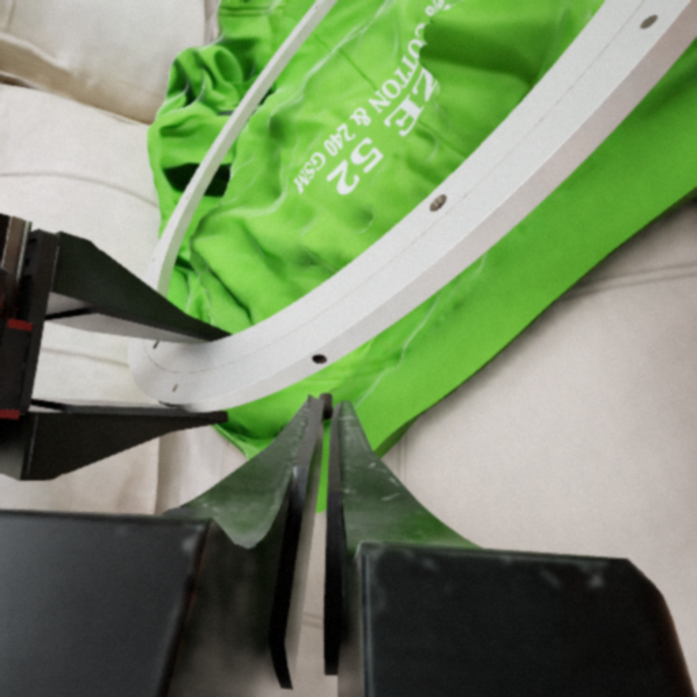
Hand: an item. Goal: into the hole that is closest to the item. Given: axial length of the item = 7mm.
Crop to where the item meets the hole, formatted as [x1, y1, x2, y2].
[260, 300, 400, 440]
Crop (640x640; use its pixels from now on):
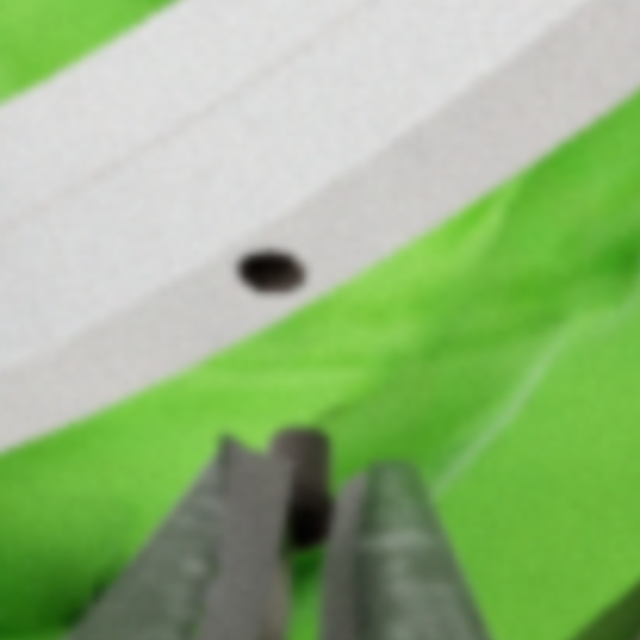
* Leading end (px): (299, 448)
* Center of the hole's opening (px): (271, 272)
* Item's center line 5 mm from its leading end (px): (298, 505)
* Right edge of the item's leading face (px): (332, 450)
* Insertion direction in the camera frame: [0.06, -0.77, 0.64]
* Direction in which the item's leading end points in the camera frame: [-0.02, -0.63, 0.77]
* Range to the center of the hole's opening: 15.9 cm
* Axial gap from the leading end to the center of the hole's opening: 9.1 mm
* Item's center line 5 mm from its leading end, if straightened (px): (293, 514)
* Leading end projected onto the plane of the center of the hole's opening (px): (311, 334)
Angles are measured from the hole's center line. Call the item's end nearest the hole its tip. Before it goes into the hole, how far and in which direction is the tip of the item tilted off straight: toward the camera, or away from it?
11° away from the camera
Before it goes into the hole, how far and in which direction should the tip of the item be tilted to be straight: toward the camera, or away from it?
11° toward the camera
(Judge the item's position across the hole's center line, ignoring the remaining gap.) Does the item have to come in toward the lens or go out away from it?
in
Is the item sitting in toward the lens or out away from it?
out
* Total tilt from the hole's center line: 12°
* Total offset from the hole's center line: 6.8 mm
